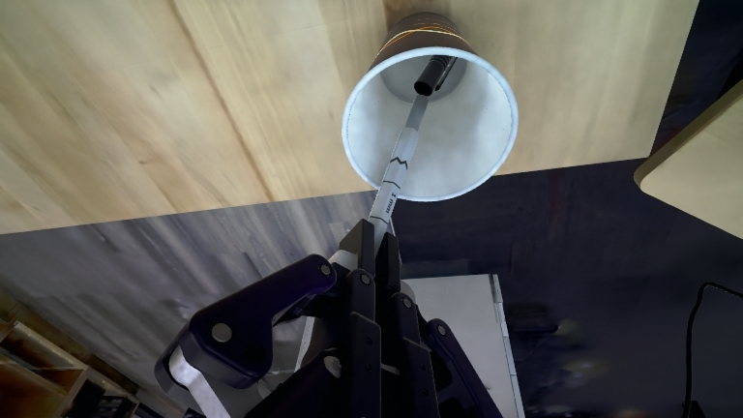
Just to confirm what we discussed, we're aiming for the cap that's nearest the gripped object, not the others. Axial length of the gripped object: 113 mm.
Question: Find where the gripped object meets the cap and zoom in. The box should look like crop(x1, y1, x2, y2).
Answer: crop(360, 50, 460, 150)
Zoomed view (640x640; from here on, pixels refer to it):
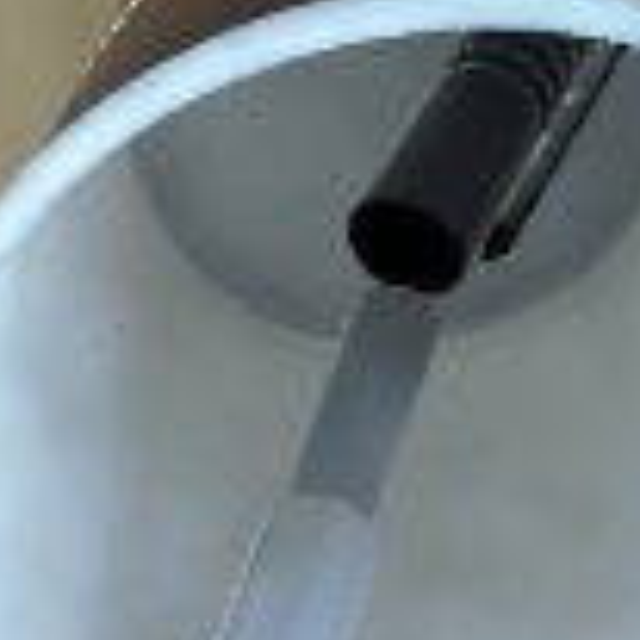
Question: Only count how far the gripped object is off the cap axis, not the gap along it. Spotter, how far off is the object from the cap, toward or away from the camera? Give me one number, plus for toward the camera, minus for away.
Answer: -4 mm
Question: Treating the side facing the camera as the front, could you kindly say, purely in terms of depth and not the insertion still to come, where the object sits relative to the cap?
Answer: Behind it
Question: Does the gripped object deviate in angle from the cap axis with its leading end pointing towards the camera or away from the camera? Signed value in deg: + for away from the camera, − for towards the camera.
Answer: 4
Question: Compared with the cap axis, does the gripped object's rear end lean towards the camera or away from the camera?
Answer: towards
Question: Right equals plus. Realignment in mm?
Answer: -3 mm
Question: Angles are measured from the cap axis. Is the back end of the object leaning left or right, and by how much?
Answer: Right, 8°
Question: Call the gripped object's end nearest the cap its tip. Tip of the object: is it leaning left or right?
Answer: Left.
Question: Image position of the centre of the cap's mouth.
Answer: [405, 248]
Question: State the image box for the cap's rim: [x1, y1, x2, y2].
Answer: [354, 205, 455, 290]
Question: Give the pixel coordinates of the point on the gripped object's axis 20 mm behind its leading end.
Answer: [339, 477]
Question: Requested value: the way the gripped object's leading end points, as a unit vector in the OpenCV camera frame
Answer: [0.32, -0.85, 0.42]
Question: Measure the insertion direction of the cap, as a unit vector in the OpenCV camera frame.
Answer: [0.46, -0.81, 0.37]
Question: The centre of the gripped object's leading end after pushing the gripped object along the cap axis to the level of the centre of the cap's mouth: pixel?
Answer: [416, 287]
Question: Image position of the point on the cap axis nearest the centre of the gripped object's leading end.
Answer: [385, 281]
